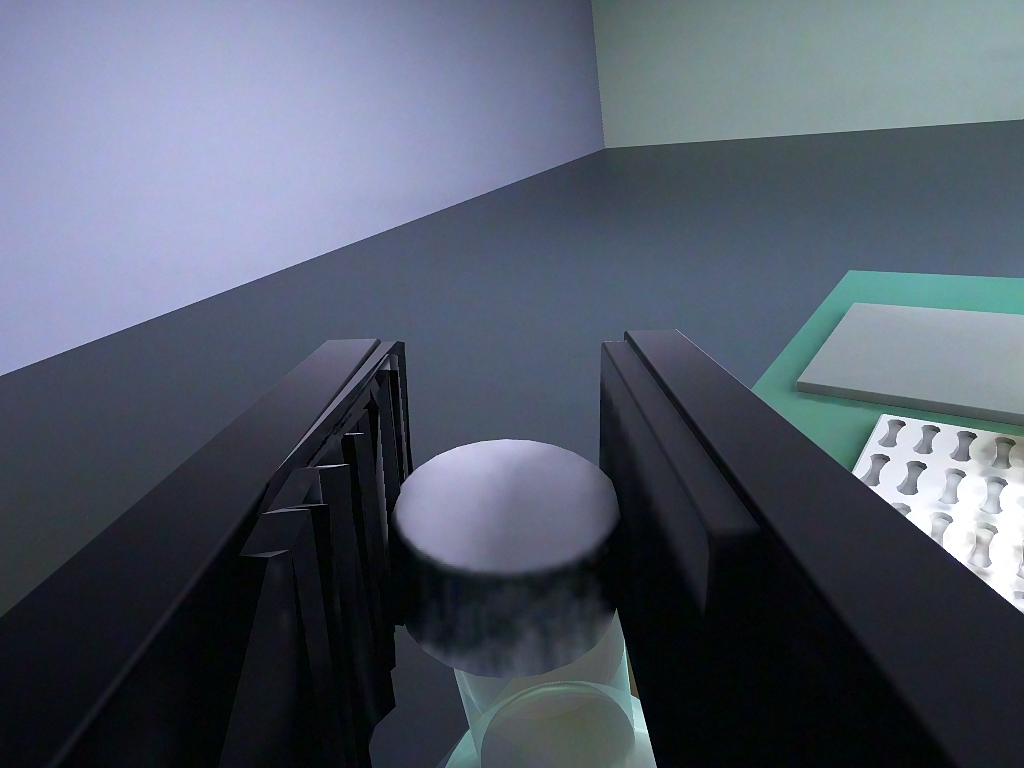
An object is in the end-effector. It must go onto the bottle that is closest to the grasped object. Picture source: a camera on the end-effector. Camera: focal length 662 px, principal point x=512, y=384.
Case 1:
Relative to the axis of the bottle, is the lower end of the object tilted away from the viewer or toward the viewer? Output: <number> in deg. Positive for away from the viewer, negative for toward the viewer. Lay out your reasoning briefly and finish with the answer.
If it were straight, the object would be seen about 47° from end-on
It's seen about 46° from end-on
Its tail end leans 47 - 46 = 1° toward the viewer, so its lower end points away from the viewer
Answer: 1
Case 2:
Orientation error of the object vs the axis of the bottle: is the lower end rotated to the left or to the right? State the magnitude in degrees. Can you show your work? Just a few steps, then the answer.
Lower end at x=508, y=594
10 mm back along its center line: x=506, y=525
If it were straight, that would be at x=494, y=525
The difference has a component of 12.6 px to the right
At about 9.14 px/mm, that's 12.6 / 9.14 = 1.4 mm
Its tail end leans asin(1.4 / 10) = 8° that way, so its lower end points to the left
Answer: 8° left
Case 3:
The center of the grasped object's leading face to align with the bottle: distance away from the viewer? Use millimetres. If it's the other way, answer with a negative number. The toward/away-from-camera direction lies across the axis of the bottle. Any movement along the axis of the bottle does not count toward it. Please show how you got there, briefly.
Lower end at x=508, y=594, bottle at x=537, y=642
Gap along the axis ≈ 11.4 mm
Pushed straight on, it lands at x=523, y=663
Its miss has a component of 17.4 px toward the viewer
Scale that way ≈ 6.33 px/mm
Offset = 17.4 / 6.33 = 2.7 mm
Answer: 2.7
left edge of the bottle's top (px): x=451, y=661
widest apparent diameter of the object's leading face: 217 px
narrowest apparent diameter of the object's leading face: 160 px
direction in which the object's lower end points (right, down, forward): [0.01, 0.90, 0.44]
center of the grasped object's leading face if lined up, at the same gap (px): x=524, y=574
